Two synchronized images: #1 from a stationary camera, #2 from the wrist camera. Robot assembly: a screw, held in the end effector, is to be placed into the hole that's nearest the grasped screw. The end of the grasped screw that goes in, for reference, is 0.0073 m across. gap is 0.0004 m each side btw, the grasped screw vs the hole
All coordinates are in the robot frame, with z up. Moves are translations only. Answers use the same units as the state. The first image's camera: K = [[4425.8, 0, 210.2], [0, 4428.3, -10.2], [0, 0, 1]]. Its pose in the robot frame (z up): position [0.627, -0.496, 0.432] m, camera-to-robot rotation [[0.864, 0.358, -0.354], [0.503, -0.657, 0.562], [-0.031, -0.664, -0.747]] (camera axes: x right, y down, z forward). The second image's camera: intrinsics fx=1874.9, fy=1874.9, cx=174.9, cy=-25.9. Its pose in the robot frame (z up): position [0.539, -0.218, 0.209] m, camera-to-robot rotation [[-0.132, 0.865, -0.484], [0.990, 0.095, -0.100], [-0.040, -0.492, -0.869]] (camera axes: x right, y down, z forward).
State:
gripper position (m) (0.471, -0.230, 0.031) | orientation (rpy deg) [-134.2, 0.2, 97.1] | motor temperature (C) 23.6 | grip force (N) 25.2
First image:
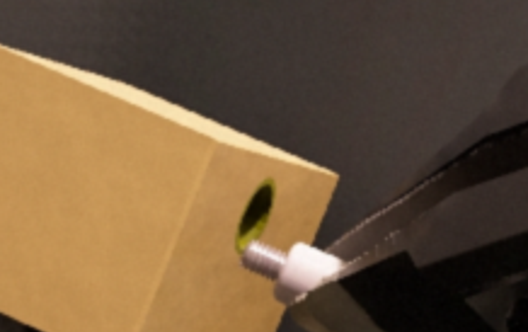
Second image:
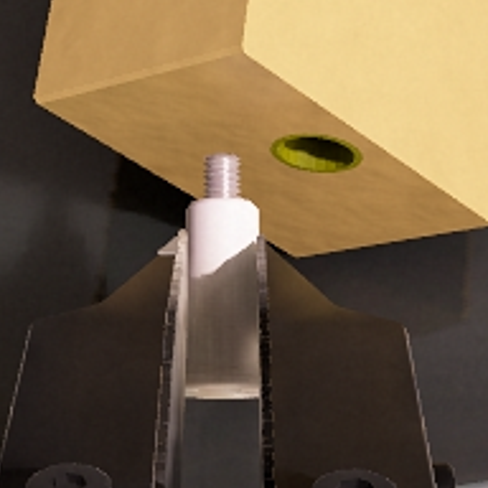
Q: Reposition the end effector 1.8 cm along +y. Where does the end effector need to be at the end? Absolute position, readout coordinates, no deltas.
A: (0.471, -0.212, 0.031)
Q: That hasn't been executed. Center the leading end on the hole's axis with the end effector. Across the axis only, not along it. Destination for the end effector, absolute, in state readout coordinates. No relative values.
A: (0.471, -0.221, 0.025)
